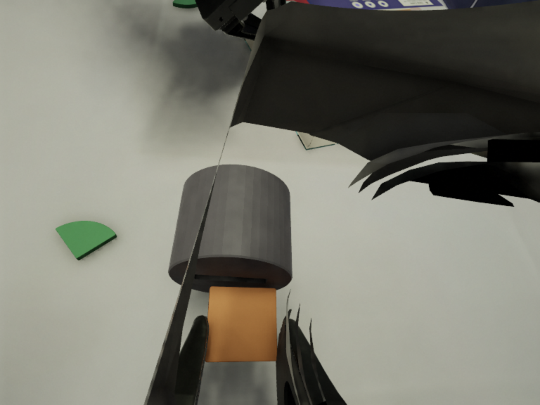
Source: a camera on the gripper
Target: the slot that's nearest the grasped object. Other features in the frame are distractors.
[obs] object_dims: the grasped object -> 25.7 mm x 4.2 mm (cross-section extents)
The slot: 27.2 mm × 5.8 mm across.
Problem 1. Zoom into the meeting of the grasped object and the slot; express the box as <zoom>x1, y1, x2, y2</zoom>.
<zoom>170, 215, 360, 405</zoom>
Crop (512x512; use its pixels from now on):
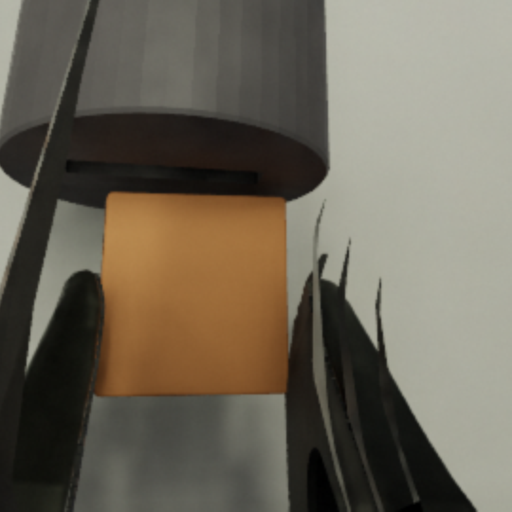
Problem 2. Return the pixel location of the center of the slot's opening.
(164, 172)
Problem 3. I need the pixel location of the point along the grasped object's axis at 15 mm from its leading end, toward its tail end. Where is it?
(193, 308)
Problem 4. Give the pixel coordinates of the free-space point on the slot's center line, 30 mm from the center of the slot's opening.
(146, 413)
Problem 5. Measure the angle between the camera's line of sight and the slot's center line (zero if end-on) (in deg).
72.7
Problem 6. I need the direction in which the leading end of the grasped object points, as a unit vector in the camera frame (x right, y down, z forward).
[-0.01, -0.91, 0.42]
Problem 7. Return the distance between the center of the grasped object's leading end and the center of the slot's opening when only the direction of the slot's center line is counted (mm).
2
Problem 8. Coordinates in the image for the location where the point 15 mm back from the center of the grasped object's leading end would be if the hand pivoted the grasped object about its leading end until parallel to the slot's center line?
(190, 306)
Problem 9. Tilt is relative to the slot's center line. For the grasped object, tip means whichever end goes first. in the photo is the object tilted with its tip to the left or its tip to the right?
left
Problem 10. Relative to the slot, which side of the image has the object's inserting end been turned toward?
Left
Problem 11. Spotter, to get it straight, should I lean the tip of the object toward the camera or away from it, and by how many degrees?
Away from the camera, 6.0°
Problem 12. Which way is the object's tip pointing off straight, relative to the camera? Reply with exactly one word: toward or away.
toward
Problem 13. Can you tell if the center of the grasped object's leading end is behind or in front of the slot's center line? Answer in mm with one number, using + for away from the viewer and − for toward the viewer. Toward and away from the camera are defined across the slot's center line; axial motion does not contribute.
5
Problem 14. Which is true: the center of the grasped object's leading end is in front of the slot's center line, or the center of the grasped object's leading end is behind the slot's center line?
Behind
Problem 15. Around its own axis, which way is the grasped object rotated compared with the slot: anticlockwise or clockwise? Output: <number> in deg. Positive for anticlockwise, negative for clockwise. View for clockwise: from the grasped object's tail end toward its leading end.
-2.5
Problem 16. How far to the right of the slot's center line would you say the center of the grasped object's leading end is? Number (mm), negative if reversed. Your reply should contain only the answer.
5
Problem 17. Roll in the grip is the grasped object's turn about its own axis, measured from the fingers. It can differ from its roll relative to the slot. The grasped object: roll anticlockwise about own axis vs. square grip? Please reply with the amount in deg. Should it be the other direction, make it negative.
-1.7
